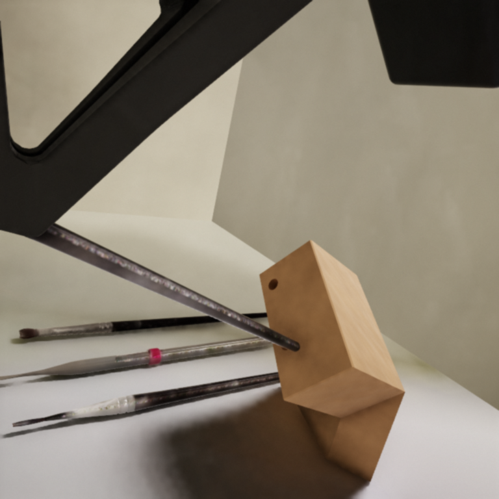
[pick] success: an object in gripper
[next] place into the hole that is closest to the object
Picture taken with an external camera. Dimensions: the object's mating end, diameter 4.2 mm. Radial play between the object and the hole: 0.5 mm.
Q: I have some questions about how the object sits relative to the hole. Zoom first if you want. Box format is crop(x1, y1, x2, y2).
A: crop(250, 290, 350, 390)
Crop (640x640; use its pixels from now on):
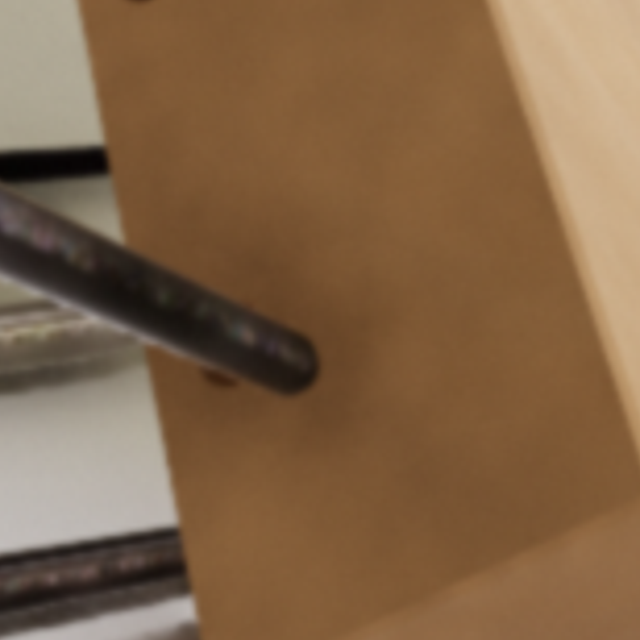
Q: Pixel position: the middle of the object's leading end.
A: (304, 371)
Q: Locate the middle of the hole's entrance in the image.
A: (230, 343)
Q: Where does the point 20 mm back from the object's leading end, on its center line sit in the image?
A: (78, 267)
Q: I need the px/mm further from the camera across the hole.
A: 12.9
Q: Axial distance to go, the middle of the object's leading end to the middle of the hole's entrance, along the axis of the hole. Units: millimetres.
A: 1.0 mm
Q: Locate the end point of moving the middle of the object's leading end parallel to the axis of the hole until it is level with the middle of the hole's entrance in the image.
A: (315, 376)
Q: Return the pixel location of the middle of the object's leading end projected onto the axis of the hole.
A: (219, 339)
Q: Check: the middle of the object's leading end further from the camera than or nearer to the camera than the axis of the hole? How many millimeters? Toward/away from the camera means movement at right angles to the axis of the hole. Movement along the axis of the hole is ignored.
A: Nearer, 6.8 mm
